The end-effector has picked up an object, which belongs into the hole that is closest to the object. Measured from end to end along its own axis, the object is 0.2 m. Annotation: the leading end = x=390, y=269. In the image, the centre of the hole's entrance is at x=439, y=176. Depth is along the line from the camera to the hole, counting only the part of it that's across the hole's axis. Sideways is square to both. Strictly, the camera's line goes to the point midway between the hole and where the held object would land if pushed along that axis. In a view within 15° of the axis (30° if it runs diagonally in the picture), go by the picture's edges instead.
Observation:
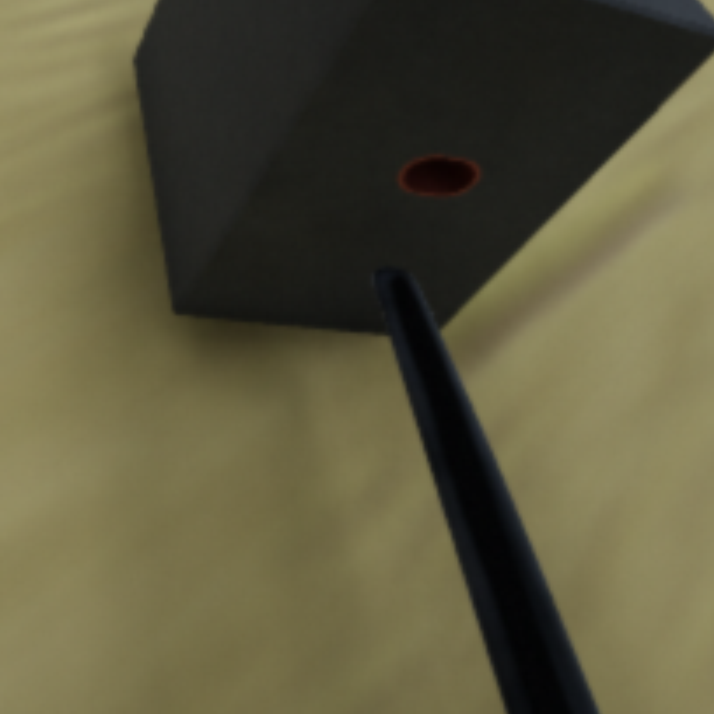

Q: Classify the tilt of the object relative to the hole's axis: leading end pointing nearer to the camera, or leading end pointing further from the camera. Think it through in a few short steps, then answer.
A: If it were straight, the object would be seen about 57° from end-on
It's seen about 54° from end-on
Its tail end leans 57 - 54 = 3° nearer to the camera, so its leading end points further from the camera
=> Further
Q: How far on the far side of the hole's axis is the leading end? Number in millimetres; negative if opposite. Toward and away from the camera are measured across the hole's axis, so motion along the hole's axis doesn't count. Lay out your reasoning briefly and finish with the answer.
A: Leading end at x=390, y=269, hole at x=439, y=176
Gap along the axis ≈ 5.7 mm
Pushed straight in, it lands at x=372, y=222
Its miss has a component of 18.0 px further from the camera
Scale that way ≈ 6.35 px/mm
Offset = 18.0 / 6.35 = 2.8 mm
=> 2.8
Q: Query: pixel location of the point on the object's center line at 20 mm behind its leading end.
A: x=462, y=472
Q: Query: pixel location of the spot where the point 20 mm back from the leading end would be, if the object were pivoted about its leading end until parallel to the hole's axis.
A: x=468, y=477
